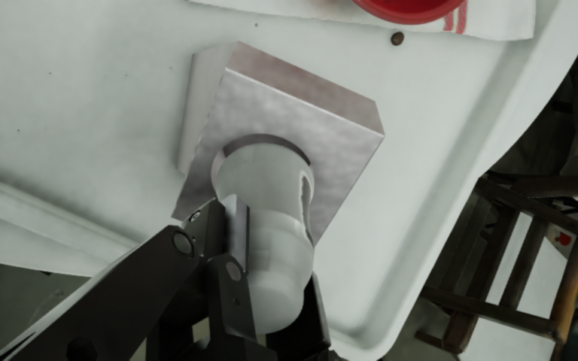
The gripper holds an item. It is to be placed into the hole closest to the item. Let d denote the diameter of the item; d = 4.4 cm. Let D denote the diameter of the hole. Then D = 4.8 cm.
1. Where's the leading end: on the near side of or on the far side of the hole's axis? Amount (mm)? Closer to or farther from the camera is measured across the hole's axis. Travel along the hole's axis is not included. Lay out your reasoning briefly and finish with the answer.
Leading end at (265, 185), hole at (262, 179)
Gap along the axis ≈ 5.5 mm
Pushed straight in, it lands at (266, 178)
Its miss has a component of 1.9 px to the near side
Scale that way ≈ 1.8 px/mm
Offset = 1.9 / 1.8 = 1.1 mm
Answer: near side, 1.1 mm
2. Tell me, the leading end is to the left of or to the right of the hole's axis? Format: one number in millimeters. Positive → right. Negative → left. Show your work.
Leading end at (265, 185), hole at (262, 179)
Gap along the axis ≈ 5.5 mm
Pushed straight in, it lands at (266, 178)
Its miss has a component of 3.2 px right
Scale that way ≈ 2.17 px/mm
Offset = 3.2 / 2.17 = 1.5 mm
Answer: 1.5
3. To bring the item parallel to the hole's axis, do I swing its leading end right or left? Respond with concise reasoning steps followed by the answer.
Leading end at (265, 185)
50 mm back along its center line: (261, 264)
If it were straight, that would be at (252, 263)
The difference has a component of 9.1 px right
At about 2.82 px/mm, that's 9.1 / 2.82 = 3.2 mm
Its rear end leans asin(3.2 / 50) = 4° that way, so its leading end points left
Answer: right
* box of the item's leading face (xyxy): [216, 142, 313, 223]
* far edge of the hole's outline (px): (255, 219)
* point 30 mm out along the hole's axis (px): (255, 220)
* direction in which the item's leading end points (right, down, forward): [-0.02, -0.55, 0.83]
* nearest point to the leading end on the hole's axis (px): (261, 186)
